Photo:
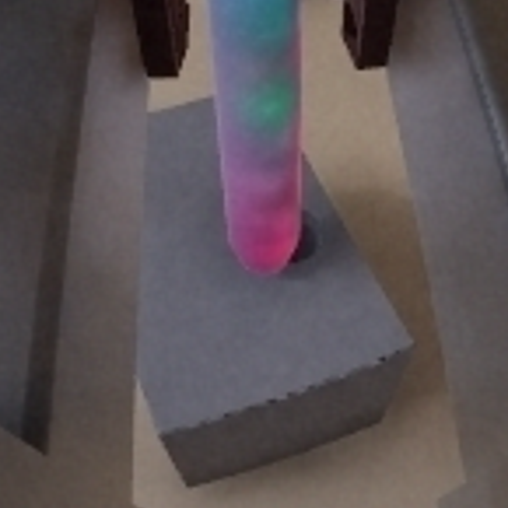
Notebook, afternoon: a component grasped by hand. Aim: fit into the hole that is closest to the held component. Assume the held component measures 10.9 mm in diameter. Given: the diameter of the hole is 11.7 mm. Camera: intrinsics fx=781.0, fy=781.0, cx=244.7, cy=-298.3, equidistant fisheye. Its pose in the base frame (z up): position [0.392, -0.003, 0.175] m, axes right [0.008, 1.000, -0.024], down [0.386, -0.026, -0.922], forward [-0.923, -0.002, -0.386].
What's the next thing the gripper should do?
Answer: Tilt the component's tail end 5° nearer to the camera, pivoting on its lower end. Shift the component 3.6 mm to the right and 5.4 mm further from the camera. Then slide it straight in.
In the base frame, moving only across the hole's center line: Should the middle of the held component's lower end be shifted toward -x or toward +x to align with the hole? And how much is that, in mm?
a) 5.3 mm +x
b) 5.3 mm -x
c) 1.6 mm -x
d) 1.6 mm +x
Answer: b
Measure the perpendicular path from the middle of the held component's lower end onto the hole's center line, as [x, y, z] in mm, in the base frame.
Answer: [-5.3, 3.9, 0.0]
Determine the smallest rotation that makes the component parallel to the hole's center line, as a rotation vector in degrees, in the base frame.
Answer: [-1, 5, 0]
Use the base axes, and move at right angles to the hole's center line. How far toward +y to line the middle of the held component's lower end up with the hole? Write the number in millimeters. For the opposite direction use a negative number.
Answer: 3.9
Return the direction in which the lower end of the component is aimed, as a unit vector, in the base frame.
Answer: [0.09, 0.01, -1.00]
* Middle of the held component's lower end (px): (264, 254)
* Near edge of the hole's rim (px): (287, 264)
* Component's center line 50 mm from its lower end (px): (255, 39)
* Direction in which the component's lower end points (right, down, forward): [0.04, 0.95, 0.30]
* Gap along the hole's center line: 2.7 mm
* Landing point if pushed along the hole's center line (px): (264, 261)
